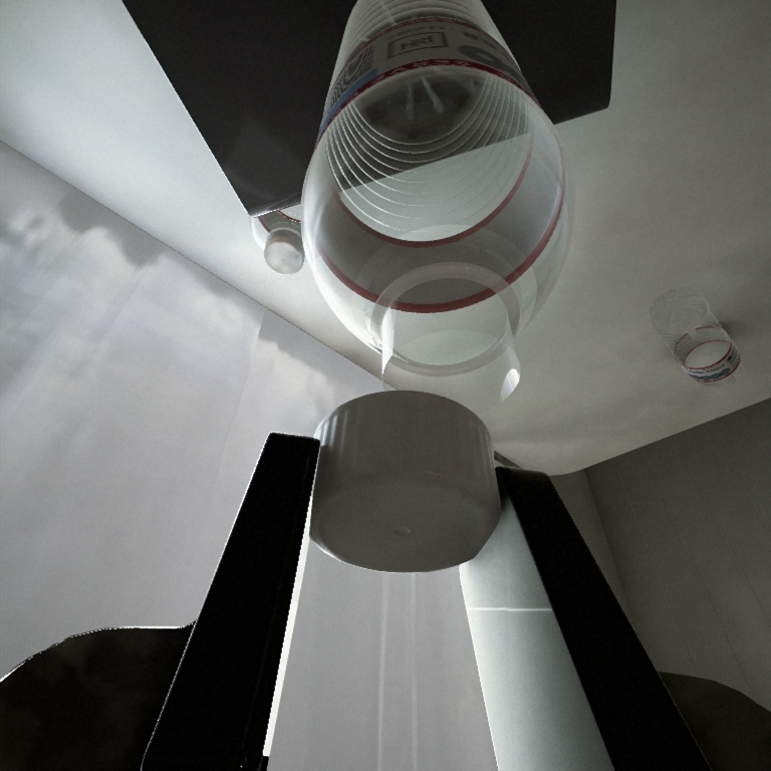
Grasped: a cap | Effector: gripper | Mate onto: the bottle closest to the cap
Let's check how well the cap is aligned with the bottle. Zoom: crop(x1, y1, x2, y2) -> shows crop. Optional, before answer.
crop(210, 260, 600, 650)
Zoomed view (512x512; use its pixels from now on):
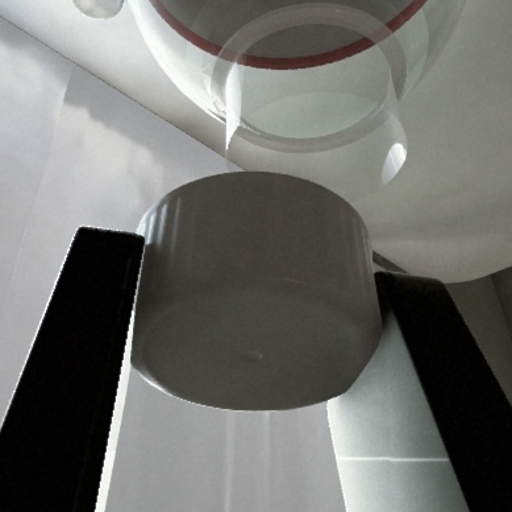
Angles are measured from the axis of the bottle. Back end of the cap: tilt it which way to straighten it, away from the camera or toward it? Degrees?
Away from the camera, 7°
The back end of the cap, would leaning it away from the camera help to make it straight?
Yes
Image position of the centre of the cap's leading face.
x=251, y=256
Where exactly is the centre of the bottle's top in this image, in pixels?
x=308, y=91
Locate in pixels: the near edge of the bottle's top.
x=306, y=8
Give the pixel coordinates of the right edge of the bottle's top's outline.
x=408, y=84
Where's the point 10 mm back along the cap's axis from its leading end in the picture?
x=251, y=332
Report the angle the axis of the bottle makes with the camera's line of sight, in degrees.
43
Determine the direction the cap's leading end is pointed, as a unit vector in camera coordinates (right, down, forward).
[0.03, -0.68, 0.73]
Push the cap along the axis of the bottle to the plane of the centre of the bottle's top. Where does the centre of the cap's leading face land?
x=248, y=95
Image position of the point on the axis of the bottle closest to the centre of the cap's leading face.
x=326, y=252
